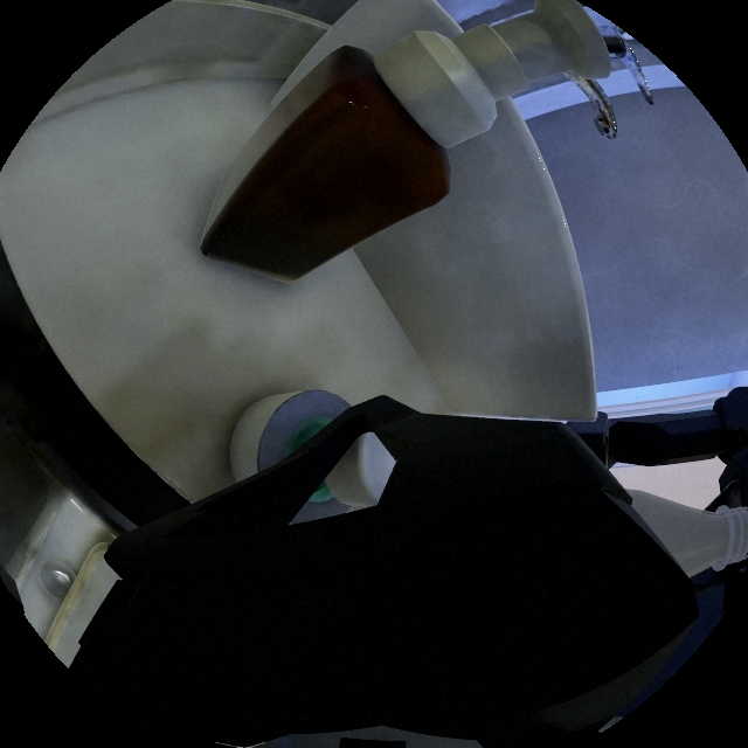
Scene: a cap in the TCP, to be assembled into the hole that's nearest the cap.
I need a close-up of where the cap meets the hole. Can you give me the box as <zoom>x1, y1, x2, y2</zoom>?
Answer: <zoom>220, 360, 420, 560</zoom>
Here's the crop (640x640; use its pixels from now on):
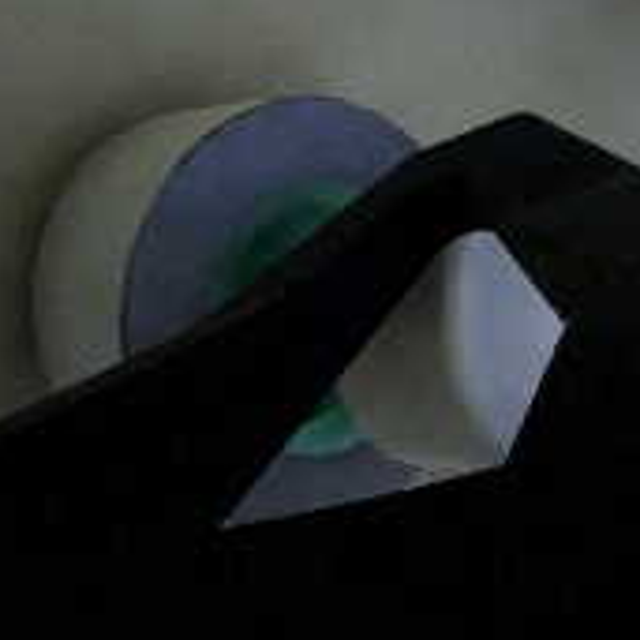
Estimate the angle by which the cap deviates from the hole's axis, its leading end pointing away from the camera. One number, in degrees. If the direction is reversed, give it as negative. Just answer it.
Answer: -6.5
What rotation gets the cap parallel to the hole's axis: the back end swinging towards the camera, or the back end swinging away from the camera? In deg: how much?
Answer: towards, 6.5°
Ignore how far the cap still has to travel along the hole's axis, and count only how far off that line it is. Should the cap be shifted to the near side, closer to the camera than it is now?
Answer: No
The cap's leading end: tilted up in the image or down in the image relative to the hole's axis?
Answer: down
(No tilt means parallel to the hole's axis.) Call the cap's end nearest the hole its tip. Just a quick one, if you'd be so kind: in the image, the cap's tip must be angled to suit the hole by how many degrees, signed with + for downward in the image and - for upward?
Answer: -9.1°
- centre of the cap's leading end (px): (424, 324)
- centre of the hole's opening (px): (327, 319)
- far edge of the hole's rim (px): (416, 332)
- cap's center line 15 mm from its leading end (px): (543, 314)
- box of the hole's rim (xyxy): [220, 196, 417, 440]
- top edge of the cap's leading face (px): (425, 188)
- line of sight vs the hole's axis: 38.2°
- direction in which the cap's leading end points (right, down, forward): [-0.82, 0.23, 0.52]
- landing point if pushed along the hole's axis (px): (287, 305)
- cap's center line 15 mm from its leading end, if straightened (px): (532, 337)
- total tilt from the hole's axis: 11.2°
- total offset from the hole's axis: 6.8 mm
